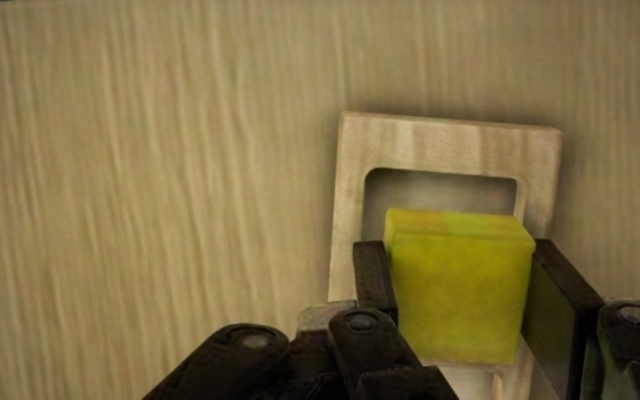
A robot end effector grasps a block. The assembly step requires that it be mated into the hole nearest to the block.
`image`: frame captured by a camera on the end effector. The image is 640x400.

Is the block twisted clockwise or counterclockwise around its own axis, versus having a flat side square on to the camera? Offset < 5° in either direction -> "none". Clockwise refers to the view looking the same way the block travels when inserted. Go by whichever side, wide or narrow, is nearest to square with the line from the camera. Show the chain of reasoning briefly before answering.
Across its leading end, its midline runs from (379, 265) to (506, 273)
Square to the camera, that would run from (384, 293) to (504, 245)
So it's rolled about 28° clockwise
Answer: Clockwise
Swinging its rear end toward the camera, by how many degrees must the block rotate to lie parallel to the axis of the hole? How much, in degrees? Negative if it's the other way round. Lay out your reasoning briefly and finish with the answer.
If it were straight, the block would be seen about 17° from end-on
It's seen about 26° from end-on
Its rear end leans 26 - 17 = 9° away from the camera, so its leading end points toward the camera
Answer: 9
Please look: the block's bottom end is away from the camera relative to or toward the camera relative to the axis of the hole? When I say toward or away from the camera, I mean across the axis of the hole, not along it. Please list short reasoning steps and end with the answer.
Leading end at (443, 269), hole at (438, 248)
Gap along the axis ≈ 5.1 mm
Pushed straight in, it lands at (441, 263)
Its miss has a component of 15.3 px away from the camera
Scale that way ≈ 3.86 px/mm
Offset = 15.3 / 3.86 = 4.0 mm
Answer: Away
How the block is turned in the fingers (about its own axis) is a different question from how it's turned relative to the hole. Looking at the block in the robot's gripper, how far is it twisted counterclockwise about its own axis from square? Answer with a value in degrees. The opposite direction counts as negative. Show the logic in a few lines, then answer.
Across its leading end, its midline runs from (379, 265) to (506, 273)
Square in the fingers, that would run from (379, 271) to (507, 268)
So it's rolled about 5° clockwise
Answer: -5
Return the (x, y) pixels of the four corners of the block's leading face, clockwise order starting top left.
(386, 206), (516, 214), (497, 329), (373, 321)
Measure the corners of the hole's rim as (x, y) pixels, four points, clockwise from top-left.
(365, 165), (528, 179), (509, 329), (352, 314)
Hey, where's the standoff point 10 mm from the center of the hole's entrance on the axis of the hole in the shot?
(441, 259)
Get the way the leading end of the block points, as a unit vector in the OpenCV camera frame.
[-0.01, -0.32, 0.95]
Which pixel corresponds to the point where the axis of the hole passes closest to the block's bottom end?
(440, 254)
